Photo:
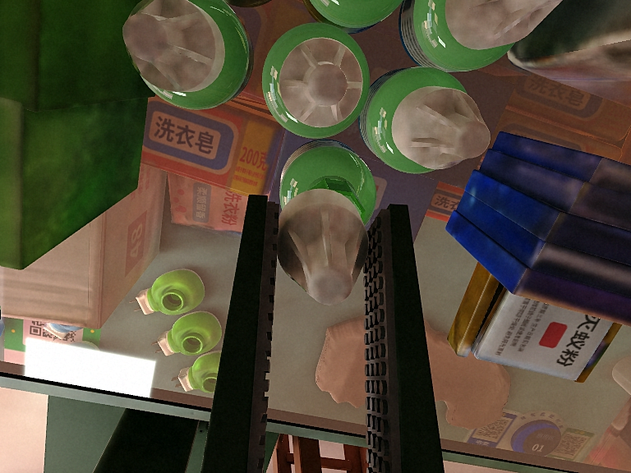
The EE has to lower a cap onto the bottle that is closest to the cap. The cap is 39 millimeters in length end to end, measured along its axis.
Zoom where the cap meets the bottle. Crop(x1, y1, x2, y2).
crop(260, 150, 420, 310)
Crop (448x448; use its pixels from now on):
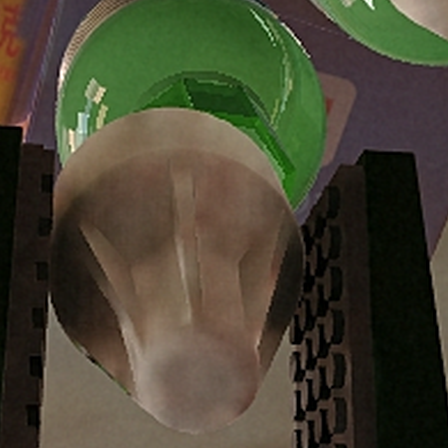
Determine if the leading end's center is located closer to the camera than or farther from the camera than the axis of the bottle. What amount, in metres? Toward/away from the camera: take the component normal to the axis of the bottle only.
Closer, 0.002 m
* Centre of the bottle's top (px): [212, 190]
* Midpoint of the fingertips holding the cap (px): [180, 216]
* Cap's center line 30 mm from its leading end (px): [189, 335]
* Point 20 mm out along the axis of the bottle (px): [232, 251]
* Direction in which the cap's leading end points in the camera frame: [-0.06, -0.35, 0.94]
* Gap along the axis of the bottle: 0.013 m
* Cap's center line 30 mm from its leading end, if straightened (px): [191, 344]
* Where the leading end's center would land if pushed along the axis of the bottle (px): [159, 186]
